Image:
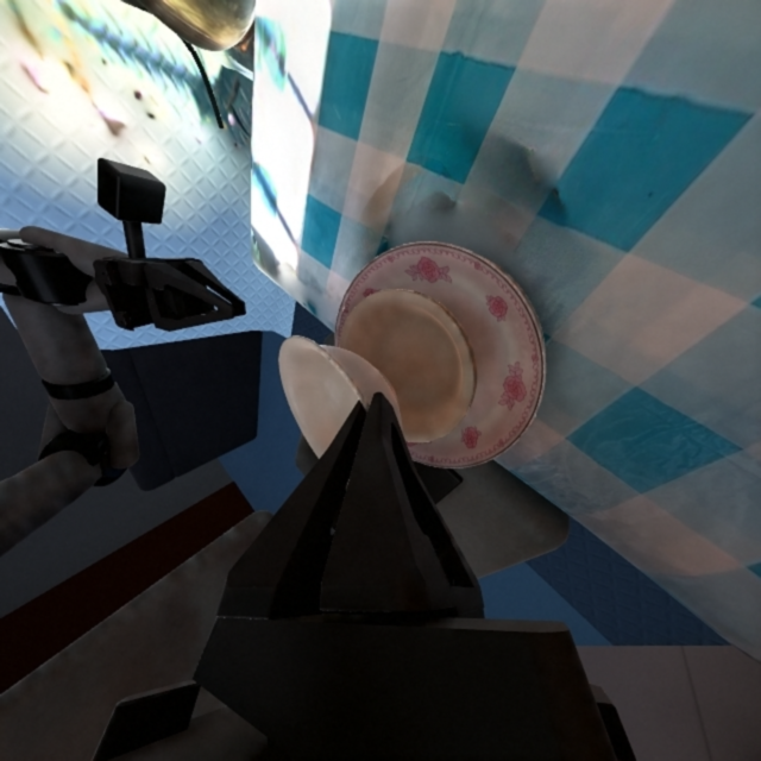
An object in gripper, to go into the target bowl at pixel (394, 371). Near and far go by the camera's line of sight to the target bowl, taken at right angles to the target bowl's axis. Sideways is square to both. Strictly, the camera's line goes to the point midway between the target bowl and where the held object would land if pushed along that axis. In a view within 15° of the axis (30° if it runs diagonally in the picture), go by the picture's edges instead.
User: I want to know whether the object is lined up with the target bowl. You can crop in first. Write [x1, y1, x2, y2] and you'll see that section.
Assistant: [250, 140, 580, 470]
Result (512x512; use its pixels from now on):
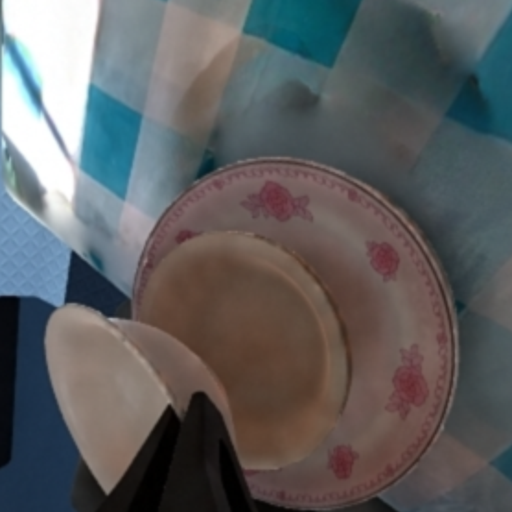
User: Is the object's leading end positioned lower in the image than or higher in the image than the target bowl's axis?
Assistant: lower
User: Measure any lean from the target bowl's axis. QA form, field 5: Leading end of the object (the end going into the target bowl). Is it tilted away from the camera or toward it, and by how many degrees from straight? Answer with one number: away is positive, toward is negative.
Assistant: -11°
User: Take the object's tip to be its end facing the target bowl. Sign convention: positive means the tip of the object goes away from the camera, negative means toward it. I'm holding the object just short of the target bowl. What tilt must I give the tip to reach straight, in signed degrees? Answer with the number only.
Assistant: 11
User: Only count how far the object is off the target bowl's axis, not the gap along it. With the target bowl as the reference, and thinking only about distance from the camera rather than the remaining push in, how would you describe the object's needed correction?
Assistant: Closer to the camera
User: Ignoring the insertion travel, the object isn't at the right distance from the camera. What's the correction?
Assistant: Bring it closer to the camera.
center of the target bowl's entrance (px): [224, 359]
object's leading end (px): [193, 396]
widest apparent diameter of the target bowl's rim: 229 px
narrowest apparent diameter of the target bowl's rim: 181 px
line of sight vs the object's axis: 57 deg
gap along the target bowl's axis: 14.1 mm
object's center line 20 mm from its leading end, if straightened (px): [164, 412]
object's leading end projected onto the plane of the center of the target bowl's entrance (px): [211, 386]
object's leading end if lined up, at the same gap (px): [206, 368]
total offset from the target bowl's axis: 17.7 mm
